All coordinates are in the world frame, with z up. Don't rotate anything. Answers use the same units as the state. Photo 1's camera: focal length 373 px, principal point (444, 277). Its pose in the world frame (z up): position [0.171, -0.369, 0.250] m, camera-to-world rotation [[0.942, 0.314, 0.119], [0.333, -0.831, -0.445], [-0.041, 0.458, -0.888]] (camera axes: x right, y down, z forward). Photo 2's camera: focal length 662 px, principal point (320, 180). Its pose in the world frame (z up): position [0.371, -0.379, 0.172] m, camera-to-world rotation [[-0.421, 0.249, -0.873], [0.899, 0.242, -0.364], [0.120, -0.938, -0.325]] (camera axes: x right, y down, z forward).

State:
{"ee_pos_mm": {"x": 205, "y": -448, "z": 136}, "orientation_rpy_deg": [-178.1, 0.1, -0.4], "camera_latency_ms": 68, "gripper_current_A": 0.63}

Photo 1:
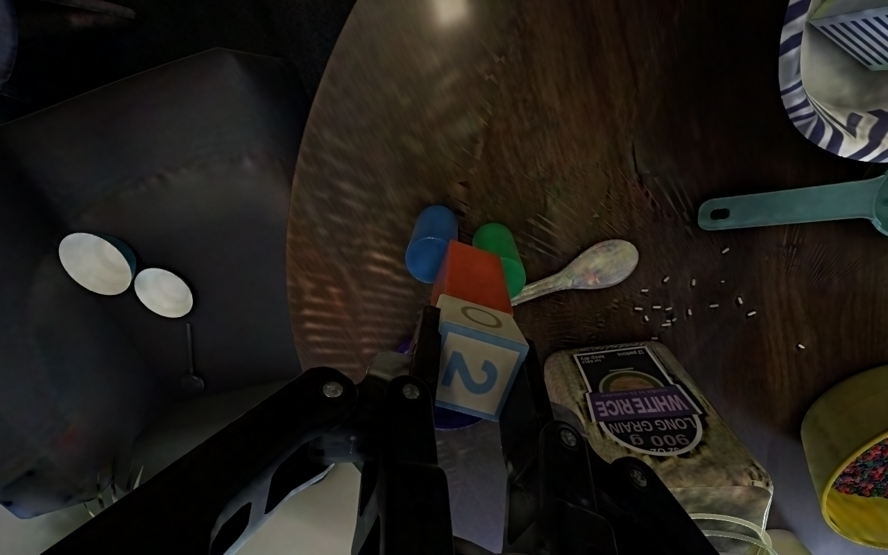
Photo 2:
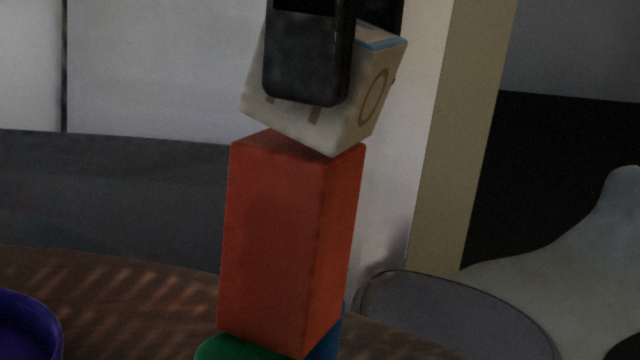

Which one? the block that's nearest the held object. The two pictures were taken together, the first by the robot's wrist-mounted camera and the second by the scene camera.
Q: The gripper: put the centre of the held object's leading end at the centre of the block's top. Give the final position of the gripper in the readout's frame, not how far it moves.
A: {"x": 207, "y": -448, "z": 131}
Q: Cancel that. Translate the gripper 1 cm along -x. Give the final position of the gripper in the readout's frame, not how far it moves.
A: {"x": 195, "y": -448, "z": 136}
